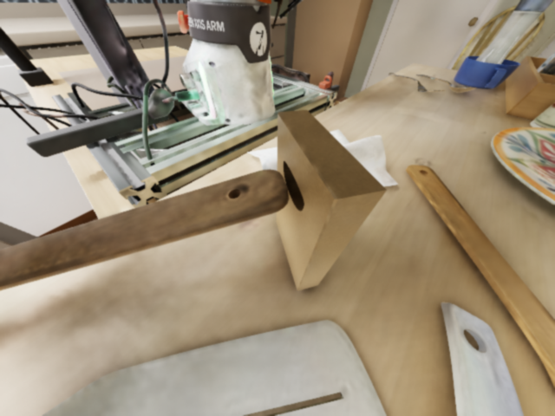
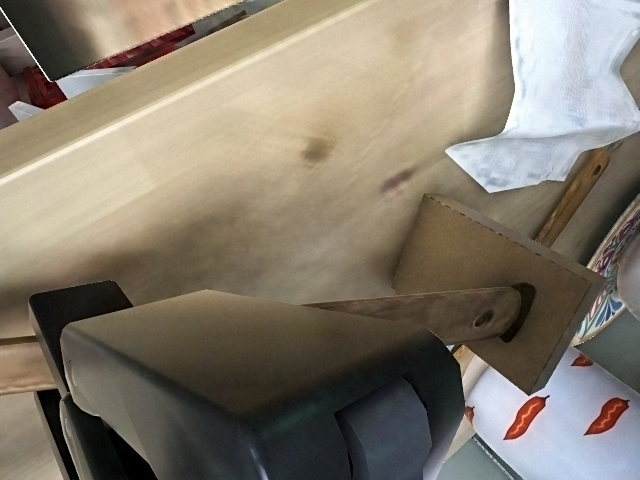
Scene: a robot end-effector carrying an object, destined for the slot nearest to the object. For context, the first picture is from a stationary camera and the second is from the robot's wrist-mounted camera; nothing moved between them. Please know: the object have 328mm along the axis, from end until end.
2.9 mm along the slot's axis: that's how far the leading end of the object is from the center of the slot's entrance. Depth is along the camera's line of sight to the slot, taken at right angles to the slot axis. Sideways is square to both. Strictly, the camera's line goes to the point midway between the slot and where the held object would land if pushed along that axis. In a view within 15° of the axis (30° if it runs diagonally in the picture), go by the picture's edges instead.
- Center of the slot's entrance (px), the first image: (291, 186)
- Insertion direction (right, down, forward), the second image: [0.79, -0.06, 0.61]
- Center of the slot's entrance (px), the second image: (511, 310)
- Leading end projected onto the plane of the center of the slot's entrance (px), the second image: (512, 309)
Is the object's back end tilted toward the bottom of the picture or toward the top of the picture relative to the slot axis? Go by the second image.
Up
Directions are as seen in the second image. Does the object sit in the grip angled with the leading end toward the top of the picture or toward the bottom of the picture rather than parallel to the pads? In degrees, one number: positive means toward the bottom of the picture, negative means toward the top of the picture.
0.6
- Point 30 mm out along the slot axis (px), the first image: (230, 197)
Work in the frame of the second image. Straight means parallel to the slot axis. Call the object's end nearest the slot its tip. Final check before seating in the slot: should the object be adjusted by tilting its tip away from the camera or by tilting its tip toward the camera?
It should be adjusted by tilting its tip 6.4° away from the camera.
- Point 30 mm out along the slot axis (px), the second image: (474, 321)
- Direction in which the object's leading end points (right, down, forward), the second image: [0.88, 0.01, 0.48]
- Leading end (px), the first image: (285, 186)
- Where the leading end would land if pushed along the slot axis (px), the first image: (291, 185)
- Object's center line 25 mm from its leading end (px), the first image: (236, 201)
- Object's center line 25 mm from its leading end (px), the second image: (470, 314)
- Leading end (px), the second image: (509, 310)
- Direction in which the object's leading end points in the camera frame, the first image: [0.96, -0.29, 0.04]
